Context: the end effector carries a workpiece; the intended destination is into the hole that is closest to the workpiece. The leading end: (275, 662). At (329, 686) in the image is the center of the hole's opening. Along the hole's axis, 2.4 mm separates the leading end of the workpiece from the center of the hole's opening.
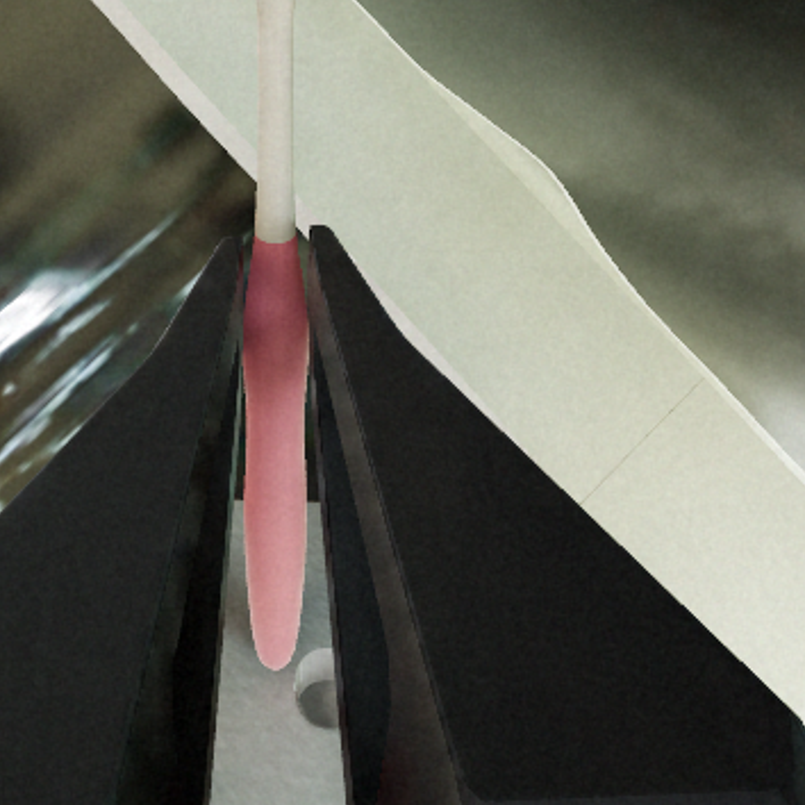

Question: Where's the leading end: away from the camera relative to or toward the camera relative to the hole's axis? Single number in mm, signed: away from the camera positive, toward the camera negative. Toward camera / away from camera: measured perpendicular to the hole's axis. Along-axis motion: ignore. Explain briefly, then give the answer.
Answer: Leading end at (275, 662), hole at (329, 686)
Gap along the axis ≈ 2.4 mm
Pushed straight in, it lands at (275, 669)
Its miss has a component of 16.0 px away from the camera
Scale that way ≈ 5.99 px/mm
Offset = 16.0 / 5.99 = 2.7 mm
Answer: 2.7
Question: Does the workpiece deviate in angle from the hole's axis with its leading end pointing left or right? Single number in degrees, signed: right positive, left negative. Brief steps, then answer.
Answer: Leading end at (275, 662)
50 mm back along its center line: (275, 500)
If it were straight, that would be at (272, 495)
The difference has a component of 2.7 px right
At about 5.38 px/mm, that's 2.7 / 5.38 = 0.5 mm
Its rear end leans asin(0.5 / 50) = 1° that way, so its leading end points left
Answer: -1
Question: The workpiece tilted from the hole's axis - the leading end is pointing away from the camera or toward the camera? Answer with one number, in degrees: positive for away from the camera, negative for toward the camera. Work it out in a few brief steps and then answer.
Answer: Leading end at (275, 662)
50 mm back along its center line: (275, 500)
If it were straight, that would be at (272, 495)
The difference has a component of 5.4 px toward the camera
At about 5.41 px/mm, that's 5.4 / 5.41 = 1.0 mm
Its rear end leans asin(1.0 / 50) = 1° that way, so its leading end points away from the camera
Answer: 1
